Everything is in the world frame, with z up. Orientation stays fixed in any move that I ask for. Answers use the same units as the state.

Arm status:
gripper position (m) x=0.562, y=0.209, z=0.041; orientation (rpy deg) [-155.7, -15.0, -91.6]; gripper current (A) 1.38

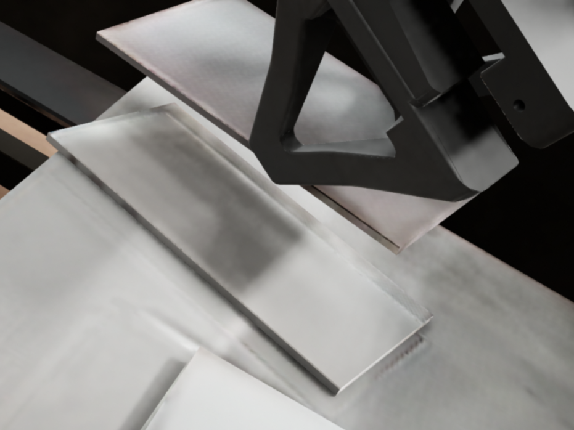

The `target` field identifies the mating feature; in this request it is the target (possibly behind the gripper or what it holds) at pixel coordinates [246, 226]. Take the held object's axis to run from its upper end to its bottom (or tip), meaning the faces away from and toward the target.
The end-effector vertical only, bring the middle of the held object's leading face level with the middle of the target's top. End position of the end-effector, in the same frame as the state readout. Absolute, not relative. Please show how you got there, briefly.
Now at x=0.562, y=0.209, z=0.041
Move by x=0.000, y=0.000, z=-0.034
x: 0.562 + 0.000 = 0.562
y: 0.209 + 0.000 = 0.209
z: 0.041 - 0.034 = 0.007
Answer: x=0.562, y=0.209, z=0.007
